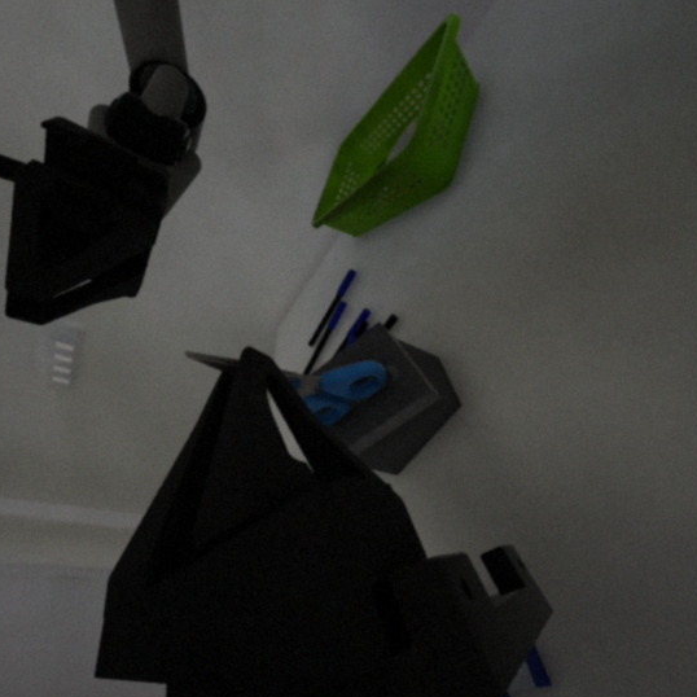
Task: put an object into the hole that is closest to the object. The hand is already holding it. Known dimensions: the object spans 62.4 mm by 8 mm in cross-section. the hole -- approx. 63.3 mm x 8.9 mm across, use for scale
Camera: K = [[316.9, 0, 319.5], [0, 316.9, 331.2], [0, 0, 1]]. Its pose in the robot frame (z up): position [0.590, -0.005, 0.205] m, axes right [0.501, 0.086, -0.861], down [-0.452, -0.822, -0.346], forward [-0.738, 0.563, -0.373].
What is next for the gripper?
Swing the object's back end 4.7° to the near side, pivoting on its leading end. Move the object 4 mm to the far side. Then push it straight in.

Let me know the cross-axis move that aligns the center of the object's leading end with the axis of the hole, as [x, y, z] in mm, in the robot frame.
[-2.7, 0.9, 2.1]

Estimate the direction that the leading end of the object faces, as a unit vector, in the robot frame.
[-0.46, 0.25, -0.85]
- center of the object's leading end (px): (355, 400)
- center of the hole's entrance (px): (353, 399)
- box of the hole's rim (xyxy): [317, 369, 391, 429]
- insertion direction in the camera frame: [0.46, 0.28, 0.84]
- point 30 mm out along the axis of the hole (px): (334, 395)
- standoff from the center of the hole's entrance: 4 mm
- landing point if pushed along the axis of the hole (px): (358, 400)
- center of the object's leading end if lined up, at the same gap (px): (351, 399)
